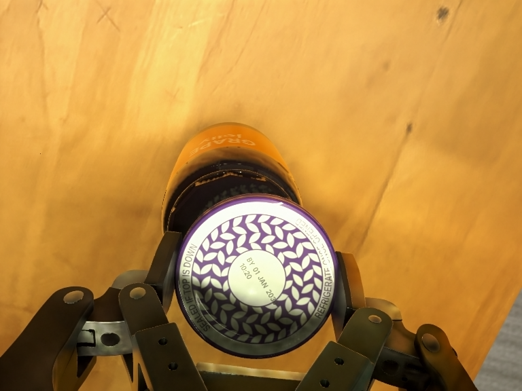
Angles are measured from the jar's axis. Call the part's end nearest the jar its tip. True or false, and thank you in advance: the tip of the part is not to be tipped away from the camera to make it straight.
True
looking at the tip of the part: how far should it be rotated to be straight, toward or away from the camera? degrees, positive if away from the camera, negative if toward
-13°
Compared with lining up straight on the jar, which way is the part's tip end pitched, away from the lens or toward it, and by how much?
Away from the lens, 13°
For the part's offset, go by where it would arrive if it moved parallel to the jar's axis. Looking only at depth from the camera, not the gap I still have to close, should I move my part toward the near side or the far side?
Toward the near side.
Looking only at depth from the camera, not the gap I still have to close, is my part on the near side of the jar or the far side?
It's on the far side.
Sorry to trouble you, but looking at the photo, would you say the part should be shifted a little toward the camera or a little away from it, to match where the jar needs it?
toward
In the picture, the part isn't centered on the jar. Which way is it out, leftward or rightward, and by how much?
Rightward, 7.5 mm
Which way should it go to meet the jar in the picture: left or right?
Left
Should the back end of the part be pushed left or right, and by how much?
Right, 3°
